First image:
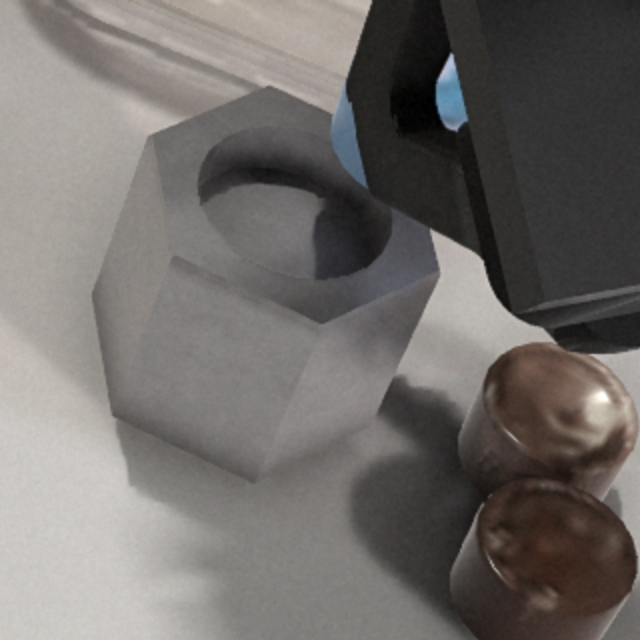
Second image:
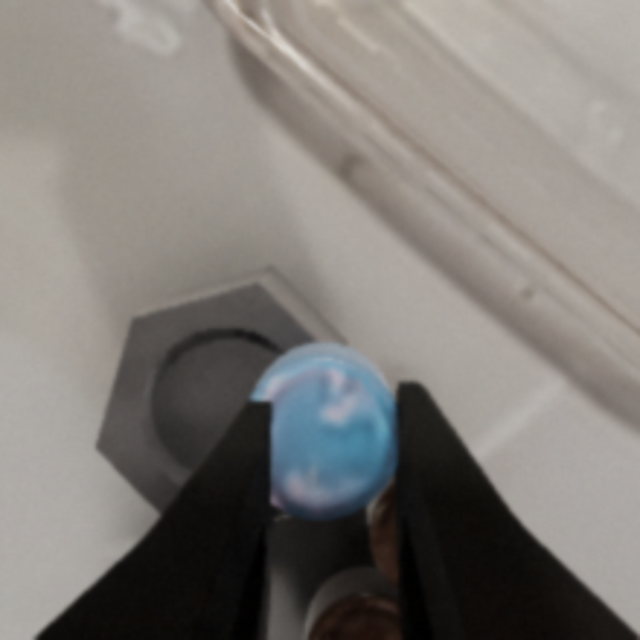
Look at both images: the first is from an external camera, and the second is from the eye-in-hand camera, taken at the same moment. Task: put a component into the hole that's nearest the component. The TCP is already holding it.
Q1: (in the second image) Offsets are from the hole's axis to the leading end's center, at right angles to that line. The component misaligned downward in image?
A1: No
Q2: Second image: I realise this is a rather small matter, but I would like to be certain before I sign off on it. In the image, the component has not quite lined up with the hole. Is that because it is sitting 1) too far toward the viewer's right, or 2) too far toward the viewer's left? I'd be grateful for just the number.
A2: 1
